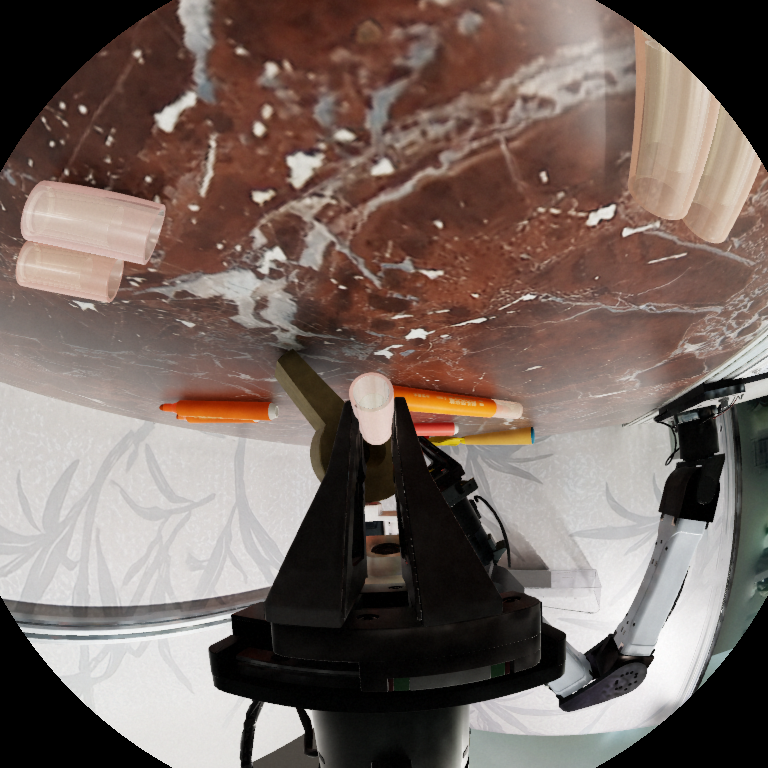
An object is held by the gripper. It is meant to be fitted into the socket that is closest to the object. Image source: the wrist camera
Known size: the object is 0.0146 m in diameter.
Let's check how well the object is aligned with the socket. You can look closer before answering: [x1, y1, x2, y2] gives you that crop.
[320, 330, 480, 490]
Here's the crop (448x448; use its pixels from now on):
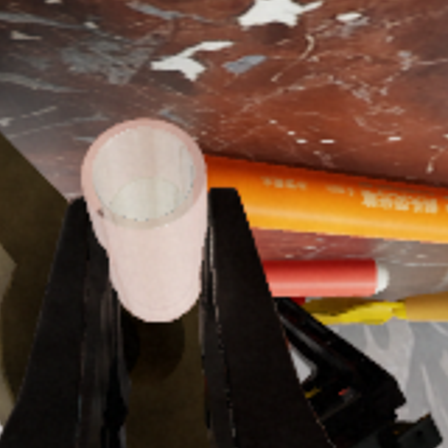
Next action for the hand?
Swing the object's tail end 18° toward the bottom of the picture and 21° to the far side, pivoting on its leading end. Shift the object 8.8 mm toward the bottom of the picture and 1.6 mm to the near side. Then slide it straight in.
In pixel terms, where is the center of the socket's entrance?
(141, 339)
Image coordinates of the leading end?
(158, 277)
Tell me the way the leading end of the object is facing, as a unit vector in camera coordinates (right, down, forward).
[0.03, 0.47, 0.88]
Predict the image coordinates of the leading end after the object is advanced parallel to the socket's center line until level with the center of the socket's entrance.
(137, 284)
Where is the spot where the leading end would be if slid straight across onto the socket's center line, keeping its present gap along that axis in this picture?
(163, 335)
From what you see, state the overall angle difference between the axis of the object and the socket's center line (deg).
27°
